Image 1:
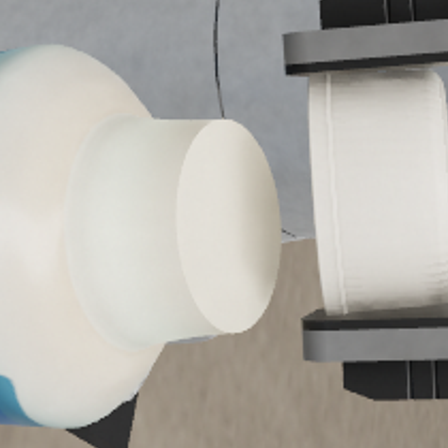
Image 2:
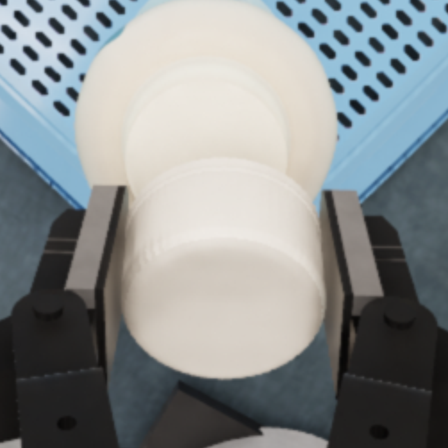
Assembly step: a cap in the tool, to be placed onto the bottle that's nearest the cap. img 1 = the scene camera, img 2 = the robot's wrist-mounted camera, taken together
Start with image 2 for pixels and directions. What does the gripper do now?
Swing the cap's rear end 24° nearer to the camera, pivoting on its leading end. Move the cap 2.9 mm to the left and 13.3 mm nearer to the camera. Then push it straight on.
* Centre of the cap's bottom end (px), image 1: (318, 195)
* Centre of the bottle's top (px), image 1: (231, 225)
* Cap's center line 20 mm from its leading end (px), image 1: (439, 186)
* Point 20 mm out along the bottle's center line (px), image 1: (343, 219)
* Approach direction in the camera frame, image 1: [-0.88, 0.05, 0.47]
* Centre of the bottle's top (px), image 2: (206, 160)
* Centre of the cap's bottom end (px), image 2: (222, 234)
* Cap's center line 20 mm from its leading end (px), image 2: (223, 308)
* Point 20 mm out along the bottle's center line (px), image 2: (206, 186)
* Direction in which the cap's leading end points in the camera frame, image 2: [0.02, -0.51, 0.86]
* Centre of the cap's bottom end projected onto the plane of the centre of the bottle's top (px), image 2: (221, 220)
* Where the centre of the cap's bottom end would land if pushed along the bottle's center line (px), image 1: (267, 198)

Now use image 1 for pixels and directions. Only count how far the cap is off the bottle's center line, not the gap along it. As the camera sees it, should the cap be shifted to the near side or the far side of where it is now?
the near side

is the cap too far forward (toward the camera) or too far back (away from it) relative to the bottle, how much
too far back, 13.0 mm

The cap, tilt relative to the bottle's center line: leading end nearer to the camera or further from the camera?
Nearer

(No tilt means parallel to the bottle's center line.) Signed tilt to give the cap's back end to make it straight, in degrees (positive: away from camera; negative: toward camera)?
-24°
